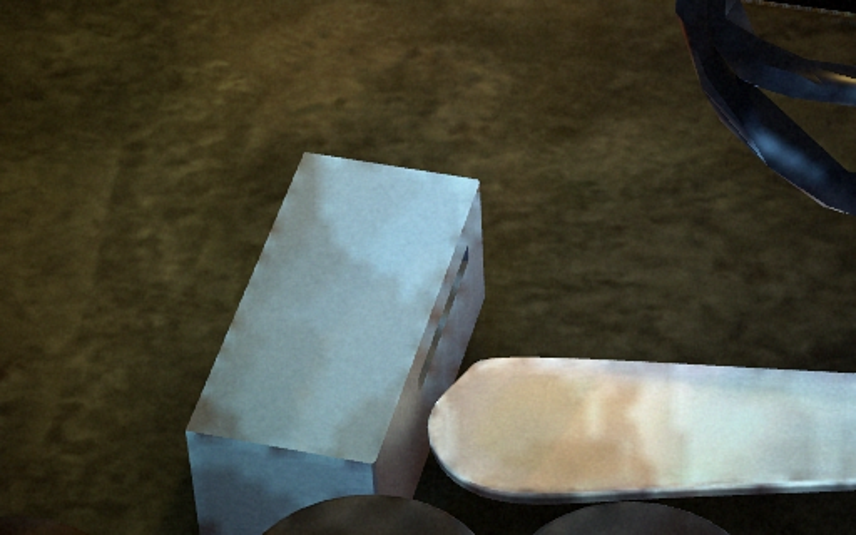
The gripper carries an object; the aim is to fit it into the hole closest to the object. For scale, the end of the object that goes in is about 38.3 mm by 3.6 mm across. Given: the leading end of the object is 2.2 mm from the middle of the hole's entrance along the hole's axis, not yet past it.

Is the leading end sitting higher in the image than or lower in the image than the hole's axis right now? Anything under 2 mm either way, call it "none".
Lower

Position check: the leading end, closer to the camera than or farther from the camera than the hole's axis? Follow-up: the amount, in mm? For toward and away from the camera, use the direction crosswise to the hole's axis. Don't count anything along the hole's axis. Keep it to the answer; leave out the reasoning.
Closer, 7.3 mm

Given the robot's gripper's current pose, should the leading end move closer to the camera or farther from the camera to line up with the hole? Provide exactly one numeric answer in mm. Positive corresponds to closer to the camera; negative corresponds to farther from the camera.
-7.3

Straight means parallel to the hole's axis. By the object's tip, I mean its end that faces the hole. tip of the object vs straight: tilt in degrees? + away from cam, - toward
-3°
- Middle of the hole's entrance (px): (443, 318)
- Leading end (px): (428, 426)
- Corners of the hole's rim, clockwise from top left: (467, 244), (468, 260), (419, 395), (418, 378)
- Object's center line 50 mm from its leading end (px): (672, 431)
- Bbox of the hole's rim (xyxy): [418, 244, 468, 395]
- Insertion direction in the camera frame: [-0.96, -0.16, 0.21]
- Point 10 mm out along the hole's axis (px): (490, 326)
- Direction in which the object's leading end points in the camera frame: [-0.99, -0.01, 0.15]
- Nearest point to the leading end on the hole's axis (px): (454, 320)
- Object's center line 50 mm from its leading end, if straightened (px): (667, 468)
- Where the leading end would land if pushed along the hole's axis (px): (418, 424)
